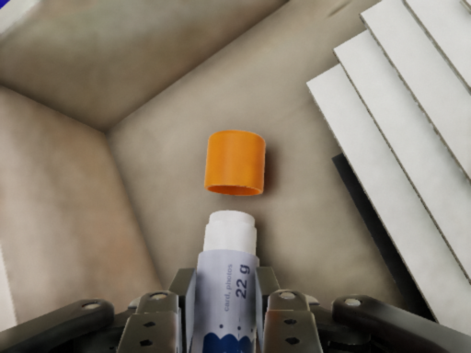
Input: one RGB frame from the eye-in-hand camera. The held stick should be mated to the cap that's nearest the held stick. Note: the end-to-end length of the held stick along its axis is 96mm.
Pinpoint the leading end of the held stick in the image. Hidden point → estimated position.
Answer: (232, 218)
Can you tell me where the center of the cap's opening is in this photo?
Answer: (233, 190)
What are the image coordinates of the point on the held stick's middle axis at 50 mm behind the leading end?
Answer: (222, 336)
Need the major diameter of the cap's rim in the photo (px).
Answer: 53 px
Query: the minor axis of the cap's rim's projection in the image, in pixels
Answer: 9 px
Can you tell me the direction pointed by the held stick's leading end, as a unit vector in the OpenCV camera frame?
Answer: [0.07, -0.89, 0.45]
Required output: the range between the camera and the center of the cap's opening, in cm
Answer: 17.4 cm
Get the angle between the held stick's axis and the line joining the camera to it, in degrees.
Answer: 69°
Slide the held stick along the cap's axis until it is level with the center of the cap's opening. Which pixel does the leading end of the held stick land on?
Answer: (233, 192)
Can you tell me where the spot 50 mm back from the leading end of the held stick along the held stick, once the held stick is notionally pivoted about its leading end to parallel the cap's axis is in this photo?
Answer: (224, 334)
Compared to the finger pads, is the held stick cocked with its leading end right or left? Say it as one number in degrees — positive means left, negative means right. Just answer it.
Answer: -5
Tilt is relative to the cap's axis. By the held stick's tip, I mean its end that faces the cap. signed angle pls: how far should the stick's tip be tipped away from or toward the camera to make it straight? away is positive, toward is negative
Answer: -15°
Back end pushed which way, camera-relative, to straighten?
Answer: Away from the camera.
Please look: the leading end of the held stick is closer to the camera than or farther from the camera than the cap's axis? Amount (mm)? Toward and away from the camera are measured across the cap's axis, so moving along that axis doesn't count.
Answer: Unclear from this view: probably between 1 mm farther and 13 mm farther. A closer look or another angle would help.
